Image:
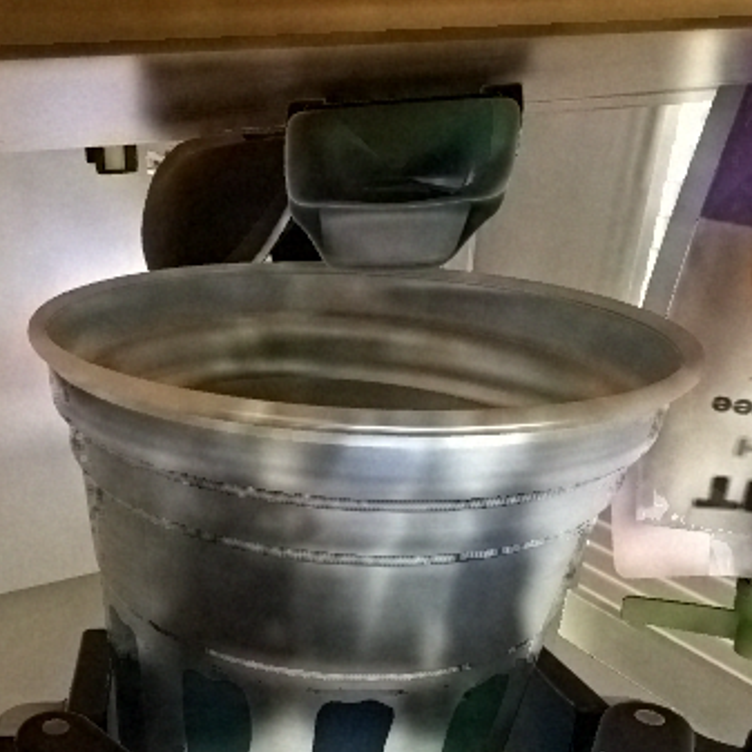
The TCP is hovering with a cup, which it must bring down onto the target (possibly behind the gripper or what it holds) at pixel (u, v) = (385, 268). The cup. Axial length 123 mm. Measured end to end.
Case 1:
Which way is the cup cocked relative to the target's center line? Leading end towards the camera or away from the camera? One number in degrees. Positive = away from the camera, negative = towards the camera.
-1

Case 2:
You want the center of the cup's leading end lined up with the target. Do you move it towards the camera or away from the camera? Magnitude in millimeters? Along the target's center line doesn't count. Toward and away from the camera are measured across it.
Unclear from this view: somewhere between 6.0 mm towards and 4.0 mm away. I'd look again from closer, or from another side.

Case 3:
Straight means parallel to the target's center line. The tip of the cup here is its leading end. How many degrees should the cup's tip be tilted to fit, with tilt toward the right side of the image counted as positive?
-4°

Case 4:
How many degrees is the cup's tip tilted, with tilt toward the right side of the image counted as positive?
4°
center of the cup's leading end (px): (345, 310)
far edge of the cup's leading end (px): (353, 260)
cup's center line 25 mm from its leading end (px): (328, 463)
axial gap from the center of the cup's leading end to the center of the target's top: 5.9 mm
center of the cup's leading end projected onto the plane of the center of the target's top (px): (347, 269)
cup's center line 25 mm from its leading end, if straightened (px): (338, 465)
